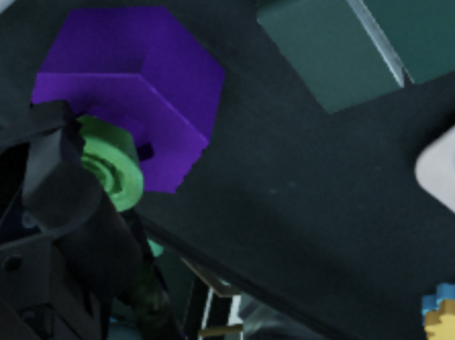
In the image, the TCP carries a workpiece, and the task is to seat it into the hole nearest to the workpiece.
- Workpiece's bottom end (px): (98, 146)
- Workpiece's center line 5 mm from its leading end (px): (93, 158)
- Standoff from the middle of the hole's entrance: 6.4 mm
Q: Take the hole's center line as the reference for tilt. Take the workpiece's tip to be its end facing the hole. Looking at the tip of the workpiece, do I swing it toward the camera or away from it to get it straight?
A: Toward
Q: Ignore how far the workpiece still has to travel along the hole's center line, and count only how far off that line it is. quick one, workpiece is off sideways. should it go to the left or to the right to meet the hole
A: to the right
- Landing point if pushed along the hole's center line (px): (104, 130)
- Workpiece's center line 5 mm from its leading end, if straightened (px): (93, 158)
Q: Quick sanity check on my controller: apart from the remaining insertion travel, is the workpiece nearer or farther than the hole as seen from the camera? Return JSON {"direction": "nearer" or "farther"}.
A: {"direction": "nearer"}
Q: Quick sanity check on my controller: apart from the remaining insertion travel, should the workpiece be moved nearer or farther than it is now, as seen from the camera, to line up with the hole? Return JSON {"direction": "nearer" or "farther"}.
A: {"direction": "farther"}
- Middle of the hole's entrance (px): (110, 138)
